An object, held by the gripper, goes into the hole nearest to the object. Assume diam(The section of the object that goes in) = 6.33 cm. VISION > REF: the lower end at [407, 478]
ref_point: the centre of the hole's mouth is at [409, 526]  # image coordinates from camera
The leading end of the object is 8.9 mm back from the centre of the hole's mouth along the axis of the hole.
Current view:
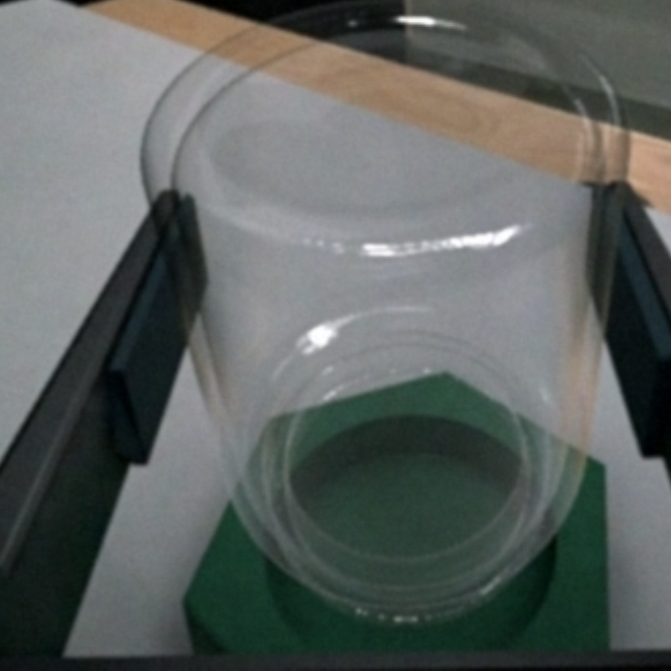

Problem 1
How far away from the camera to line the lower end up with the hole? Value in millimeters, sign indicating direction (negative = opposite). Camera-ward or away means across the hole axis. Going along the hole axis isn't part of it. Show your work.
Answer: Lower end at [407, 478], hole at [409, 526]
Gap along the axis ≈ 8.9 mm
Pushed straight in, it lands at [409, 506]
Its miss has a component of 19.3 px further from the camera
Scale that way ≈ 3.92 px/mm
Offset = 19.3 / 3.92 = 4.9 mm
Answer: -4.9
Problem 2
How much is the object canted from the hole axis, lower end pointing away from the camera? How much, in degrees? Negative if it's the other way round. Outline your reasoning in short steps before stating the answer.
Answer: If it were straight, the object would be seen about 41° from end-on
It's seen about 32° from end-on
Its top leans 41 - 32 = 9° nearer to the camera, so its lower end points further from the camera
Answer: 9
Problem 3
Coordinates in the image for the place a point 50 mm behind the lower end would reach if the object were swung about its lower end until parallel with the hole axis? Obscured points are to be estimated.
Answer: [397, 295]
